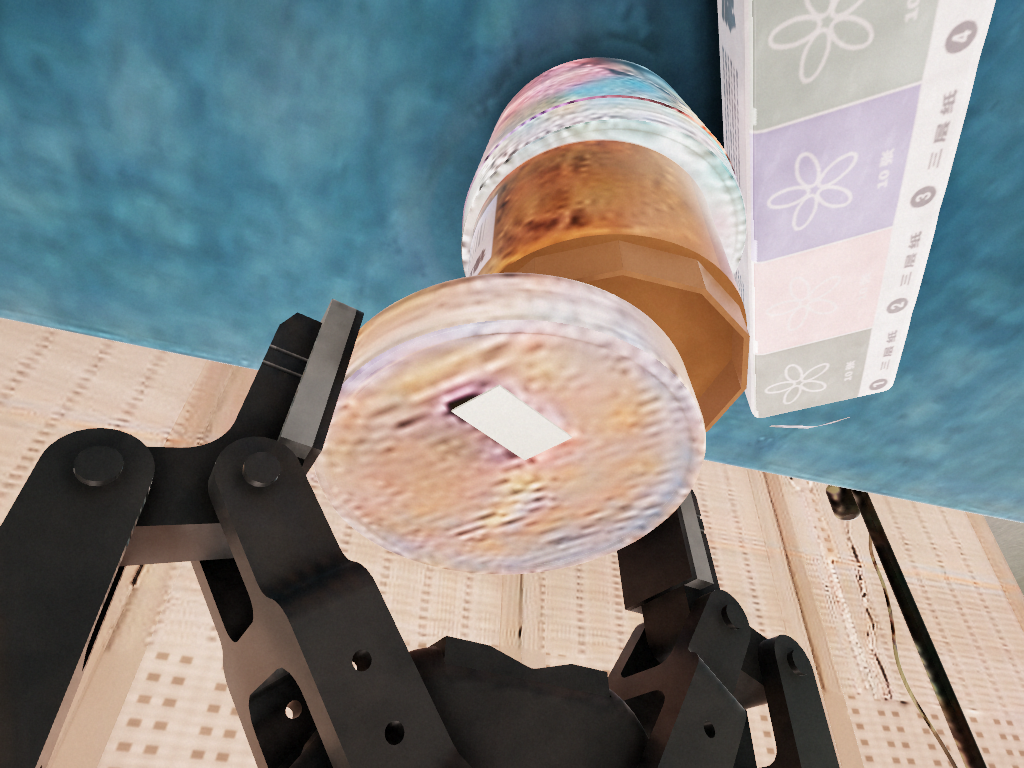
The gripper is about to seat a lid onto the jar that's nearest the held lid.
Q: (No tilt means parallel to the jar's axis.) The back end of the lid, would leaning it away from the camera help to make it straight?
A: Yes

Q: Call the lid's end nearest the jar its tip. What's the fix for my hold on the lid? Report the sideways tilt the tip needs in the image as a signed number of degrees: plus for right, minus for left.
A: 4°

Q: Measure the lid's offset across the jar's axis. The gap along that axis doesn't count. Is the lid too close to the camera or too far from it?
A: Too close

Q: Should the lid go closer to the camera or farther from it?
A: Farther

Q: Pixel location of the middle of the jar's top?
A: (602, 385)

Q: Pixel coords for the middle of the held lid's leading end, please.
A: (508, 426)

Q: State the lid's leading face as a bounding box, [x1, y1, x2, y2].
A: [325, 271, 687, 527]

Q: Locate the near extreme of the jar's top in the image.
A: (609, 270)

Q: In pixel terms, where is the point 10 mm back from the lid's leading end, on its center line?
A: (510, 459)

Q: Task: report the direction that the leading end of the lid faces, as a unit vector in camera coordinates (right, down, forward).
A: [-0.04, -0.67, 0.74]

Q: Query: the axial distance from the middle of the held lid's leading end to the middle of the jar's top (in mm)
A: 20.6

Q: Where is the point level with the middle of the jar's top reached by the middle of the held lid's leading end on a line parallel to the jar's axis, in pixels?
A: (511, 363)

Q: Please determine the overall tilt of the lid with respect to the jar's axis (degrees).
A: 8
